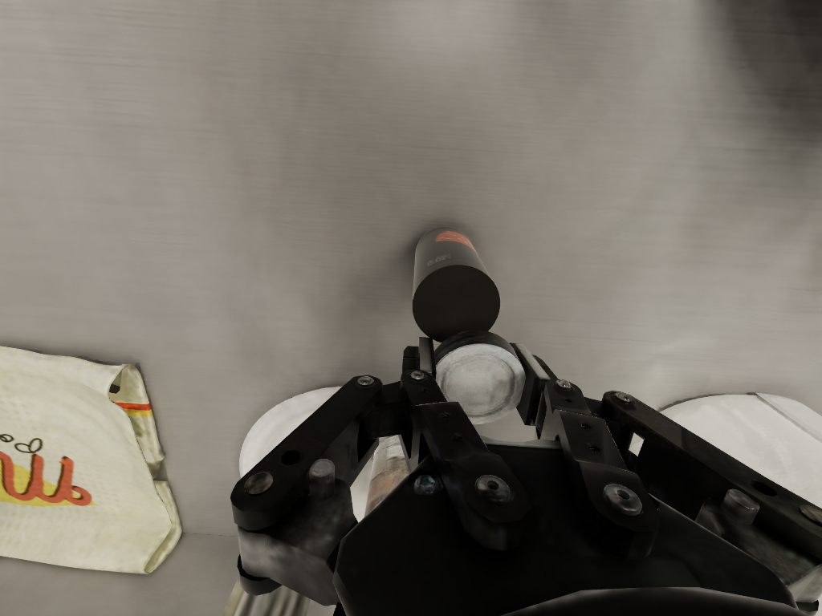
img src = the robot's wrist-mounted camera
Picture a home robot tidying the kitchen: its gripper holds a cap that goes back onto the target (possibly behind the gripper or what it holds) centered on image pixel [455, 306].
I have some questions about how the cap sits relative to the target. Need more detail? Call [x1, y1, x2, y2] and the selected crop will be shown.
[370, 160, 650, 440]
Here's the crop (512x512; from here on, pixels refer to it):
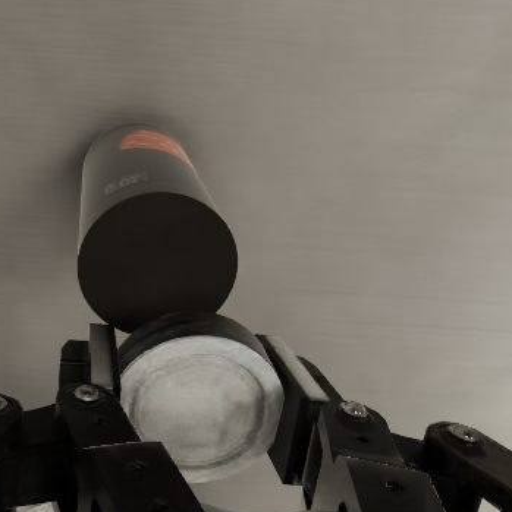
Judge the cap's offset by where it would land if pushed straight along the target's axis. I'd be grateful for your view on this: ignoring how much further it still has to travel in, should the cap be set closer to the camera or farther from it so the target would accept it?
closer
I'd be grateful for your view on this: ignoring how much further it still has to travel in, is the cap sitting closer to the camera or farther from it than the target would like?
farther
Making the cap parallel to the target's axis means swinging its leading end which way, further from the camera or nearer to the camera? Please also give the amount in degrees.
nearer, 1°
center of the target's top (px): (156, 268)
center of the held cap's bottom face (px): (188, 383)
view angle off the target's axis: 25°
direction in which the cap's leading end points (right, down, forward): [0.02, -0.39, 0.92]
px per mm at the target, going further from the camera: 3.6
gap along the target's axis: 13.0 mm
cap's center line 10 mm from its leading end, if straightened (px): (194, 408)
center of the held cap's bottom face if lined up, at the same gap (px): (162, 291)
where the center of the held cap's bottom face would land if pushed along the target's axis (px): (181, 355)
